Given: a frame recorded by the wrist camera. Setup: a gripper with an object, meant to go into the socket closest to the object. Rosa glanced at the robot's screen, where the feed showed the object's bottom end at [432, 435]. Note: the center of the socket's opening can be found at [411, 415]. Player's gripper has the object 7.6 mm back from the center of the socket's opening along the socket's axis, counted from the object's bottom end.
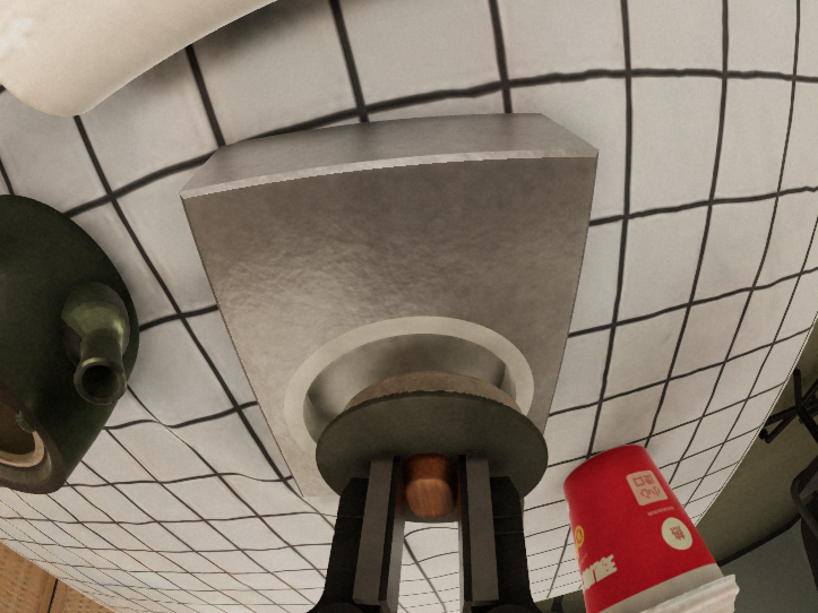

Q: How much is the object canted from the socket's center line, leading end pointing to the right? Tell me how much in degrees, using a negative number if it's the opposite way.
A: 9
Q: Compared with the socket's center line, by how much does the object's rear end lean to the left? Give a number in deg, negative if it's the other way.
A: 9
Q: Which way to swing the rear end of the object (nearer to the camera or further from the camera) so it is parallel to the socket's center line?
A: Further
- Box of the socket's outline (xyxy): [303, 334, 515, 472]
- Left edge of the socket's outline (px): [307, 430]
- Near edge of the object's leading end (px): [423, 368]
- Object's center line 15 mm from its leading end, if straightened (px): [440, 481]
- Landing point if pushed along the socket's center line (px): [428, 414]
